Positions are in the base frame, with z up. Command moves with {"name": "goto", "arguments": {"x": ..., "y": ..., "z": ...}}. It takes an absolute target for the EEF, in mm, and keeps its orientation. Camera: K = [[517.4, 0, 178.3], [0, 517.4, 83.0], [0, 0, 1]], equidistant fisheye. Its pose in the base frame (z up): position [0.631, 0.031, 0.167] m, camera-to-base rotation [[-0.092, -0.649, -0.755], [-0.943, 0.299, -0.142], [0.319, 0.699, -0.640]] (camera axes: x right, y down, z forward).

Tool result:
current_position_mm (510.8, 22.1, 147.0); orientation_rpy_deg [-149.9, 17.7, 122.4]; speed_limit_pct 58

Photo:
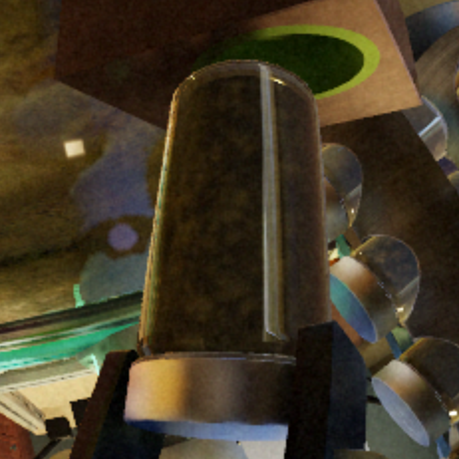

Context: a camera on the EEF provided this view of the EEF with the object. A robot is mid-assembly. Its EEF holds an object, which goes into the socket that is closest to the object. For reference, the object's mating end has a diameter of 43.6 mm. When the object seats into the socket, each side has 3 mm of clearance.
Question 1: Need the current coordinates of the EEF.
(510.8, 22.1, 147.0)
